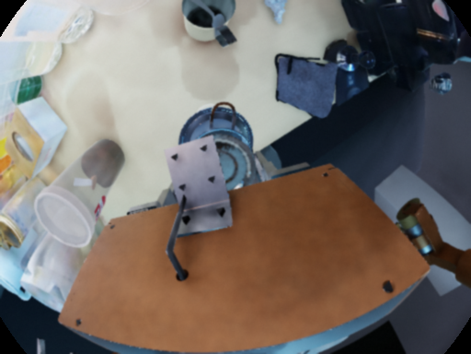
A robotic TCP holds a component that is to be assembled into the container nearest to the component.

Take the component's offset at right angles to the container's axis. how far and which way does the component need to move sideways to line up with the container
3.7 mm right
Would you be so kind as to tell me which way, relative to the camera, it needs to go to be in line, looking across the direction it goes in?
Toward the camera
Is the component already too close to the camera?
No
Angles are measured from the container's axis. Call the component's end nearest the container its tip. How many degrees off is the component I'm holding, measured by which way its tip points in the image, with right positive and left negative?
6°
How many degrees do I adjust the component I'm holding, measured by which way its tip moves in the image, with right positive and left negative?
-6°
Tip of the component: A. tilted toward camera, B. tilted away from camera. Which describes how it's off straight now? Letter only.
B
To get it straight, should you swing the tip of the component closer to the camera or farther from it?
closer
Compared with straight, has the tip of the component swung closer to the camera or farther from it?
farther
